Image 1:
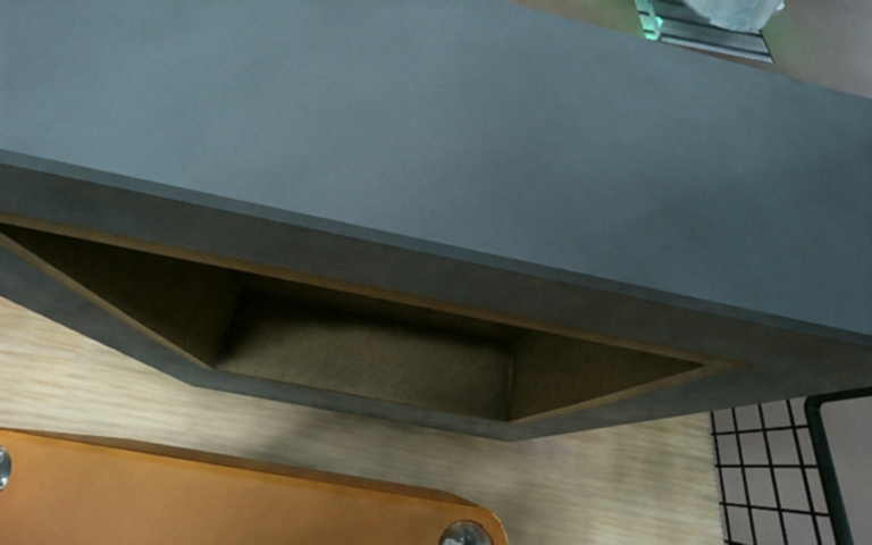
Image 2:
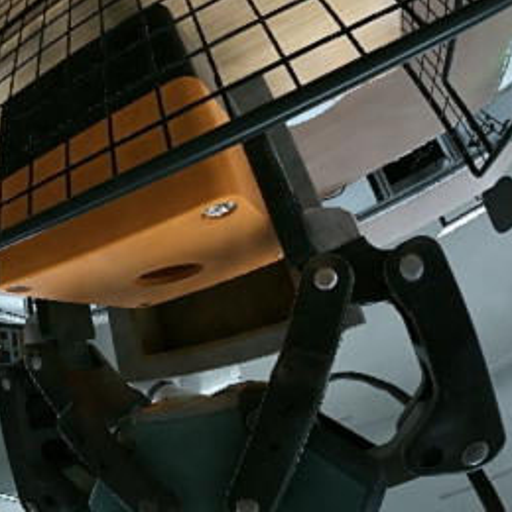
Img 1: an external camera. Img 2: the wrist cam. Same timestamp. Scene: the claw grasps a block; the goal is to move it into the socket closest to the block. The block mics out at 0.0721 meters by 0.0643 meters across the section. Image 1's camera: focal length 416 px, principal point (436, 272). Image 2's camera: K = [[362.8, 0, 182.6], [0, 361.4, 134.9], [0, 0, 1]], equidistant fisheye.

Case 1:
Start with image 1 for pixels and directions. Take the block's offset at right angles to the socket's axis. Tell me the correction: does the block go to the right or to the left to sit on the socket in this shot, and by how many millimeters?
To the right, 9.3 millimeters
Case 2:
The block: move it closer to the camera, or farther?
Closer
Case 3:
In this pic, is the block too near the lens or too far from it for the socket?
Too far
